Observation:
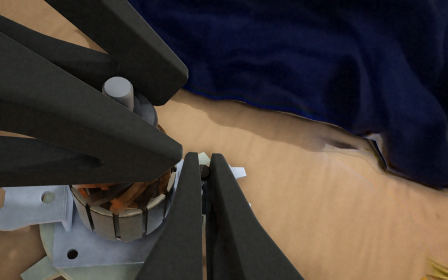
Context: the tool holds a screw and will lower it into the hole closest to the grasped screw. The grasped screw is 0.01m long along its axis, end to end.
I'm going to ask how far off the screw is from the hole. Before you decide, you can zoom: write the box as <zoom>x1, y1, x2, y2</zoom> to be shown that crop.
<zoom>140, 140, 240, 240</zoom>
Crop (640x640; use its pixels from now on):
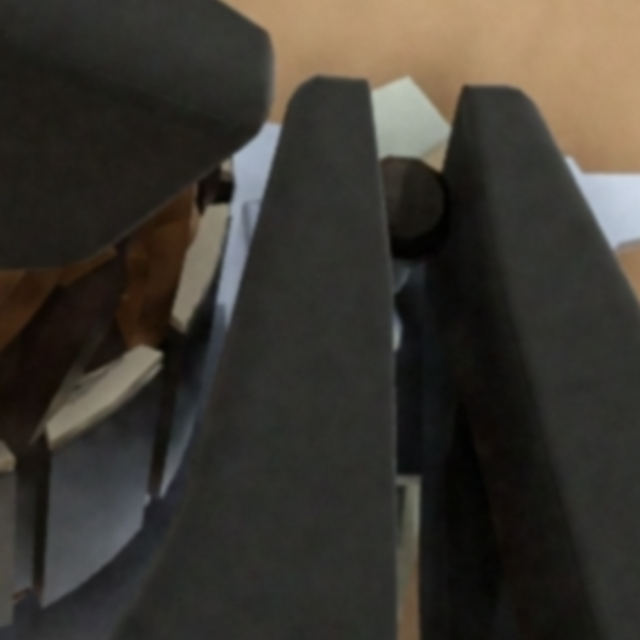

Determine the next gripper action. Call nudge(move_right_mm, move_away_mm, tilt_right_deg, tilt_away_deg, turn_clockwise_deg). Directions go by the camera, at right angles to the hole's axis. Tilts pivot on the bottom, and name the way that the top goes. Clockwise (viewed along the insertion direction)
nudge(-0.1, -2.8, -1, 2, 0)
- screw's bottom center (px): (378, 275)
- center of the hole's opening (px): (360, 328)
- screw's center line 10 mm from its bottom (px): (403, 199)
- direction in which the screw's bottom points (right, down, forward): [-0.17, 0.46, 0.87]

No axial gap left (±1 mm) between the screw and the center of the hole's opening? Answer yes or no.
yes
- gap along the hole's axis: 1 mm
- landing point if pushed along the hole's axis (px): (377, 280)
